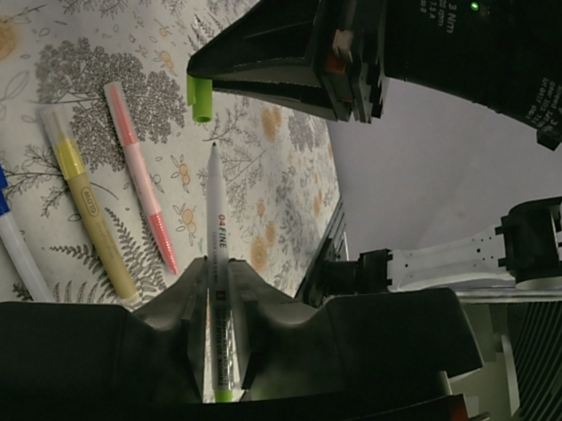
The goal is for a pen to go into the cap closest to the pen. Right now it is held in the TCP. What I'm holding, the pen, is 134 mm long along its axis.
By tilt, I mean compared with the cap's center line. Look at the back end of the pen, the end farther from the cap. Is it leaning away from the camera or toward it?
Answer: Toward it
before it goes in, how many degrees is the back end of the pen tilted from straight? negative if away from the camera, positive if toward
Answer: +12.3°
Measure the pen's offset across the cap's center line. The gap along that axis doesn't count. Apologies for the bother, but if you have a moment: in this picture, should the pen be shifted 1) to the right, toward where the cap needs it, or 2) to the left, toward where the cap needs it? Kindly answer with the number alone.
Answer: 2
